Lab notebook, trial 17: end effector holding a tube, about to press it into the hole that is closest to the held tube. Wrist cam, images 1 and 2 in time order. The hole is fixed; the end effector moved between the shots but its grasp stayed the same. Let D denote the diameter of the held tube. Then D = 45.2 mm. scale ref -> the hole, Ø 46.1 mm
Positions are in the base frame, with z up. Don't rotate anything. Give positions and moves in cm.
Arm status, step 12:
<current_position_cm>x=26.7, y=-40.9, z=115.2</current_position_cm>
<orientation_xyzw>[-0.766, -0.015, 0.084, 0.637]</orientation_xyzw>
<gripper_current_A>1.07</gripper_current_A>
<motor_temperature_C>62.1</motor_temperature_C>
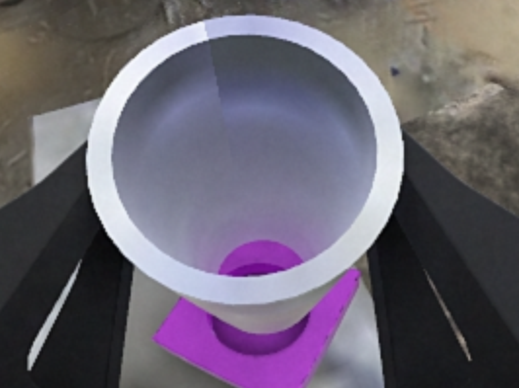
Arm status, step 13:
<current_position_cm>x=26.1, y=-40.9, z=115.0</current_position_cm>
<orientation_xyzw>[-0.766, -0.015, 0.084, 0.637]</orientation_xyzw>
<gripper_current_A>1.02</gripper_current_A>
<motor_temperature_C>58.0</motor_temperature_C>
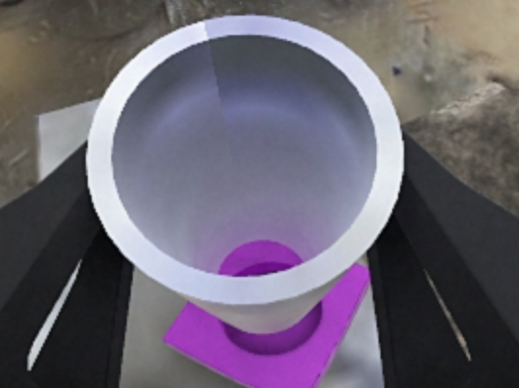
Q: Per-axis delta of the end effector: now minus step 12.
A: x=-0.6, y=0.0, z=-0.2

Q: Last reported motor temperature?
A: 58.0 C

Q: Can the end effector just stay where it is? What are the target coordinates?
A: x=26.1, y=-40.9, z=115.0
